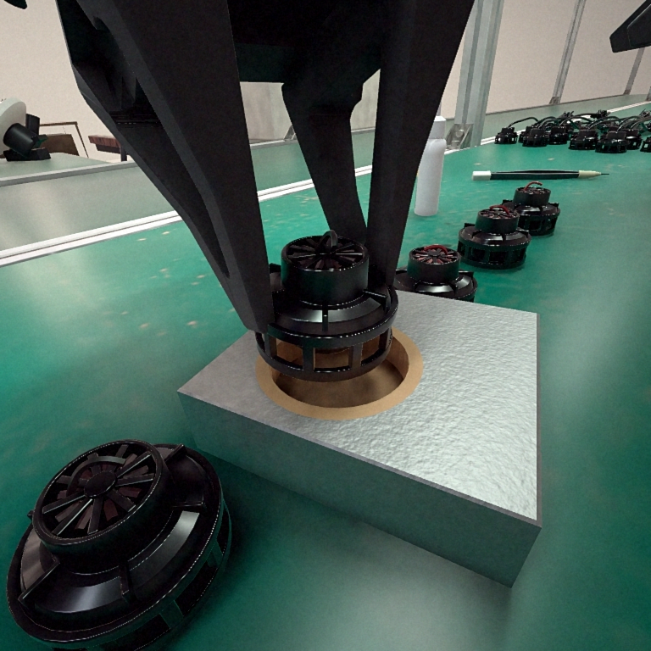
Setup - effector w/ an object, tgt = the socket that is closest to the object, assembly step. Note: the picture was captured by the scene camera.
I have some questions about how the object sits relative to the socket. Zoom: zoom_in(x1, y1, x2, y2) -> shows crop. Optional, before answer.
zoom_in(170, 190, 460, 480)
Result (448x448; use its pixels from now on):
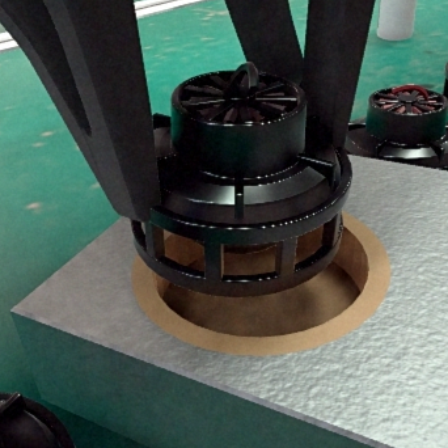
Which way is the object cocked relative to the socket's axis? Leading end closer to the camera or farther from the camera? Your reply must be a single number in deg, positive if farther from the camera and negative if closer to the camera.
+4
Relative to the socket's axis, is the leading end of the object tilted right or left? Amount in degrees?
Left, 4°
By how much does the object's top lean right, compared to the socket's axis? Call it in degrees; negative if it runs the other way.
+4
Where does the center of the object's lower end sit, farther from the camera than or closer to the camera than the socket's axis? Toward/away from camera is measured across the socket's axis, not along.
Farther
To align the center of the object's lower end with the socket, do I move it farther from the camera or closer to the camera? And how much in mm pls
Closer, 4.8 mm
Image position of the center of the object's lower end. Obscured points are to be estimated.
[236, 224]
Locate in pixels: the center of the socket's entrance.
[259, 259]
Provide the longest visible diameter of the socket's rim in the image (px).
216 px
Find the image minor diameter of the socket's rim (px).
134 px
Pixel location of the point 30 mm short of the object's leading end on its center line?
[239, 70]
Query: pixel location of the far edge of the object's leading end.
[235, 170]
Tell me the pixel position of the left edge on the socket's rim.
[152, 264]
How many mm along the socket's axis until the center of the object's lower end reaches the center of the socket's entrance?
4.6 mm
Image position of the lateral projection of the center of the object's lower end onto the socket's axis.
[258, 238]
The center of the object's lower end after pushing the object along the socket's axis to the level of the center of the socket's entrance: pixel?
[238, 245]
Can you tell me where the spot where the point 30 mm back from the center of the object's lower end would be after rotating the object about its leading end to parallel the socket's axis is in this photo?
[227, 66]
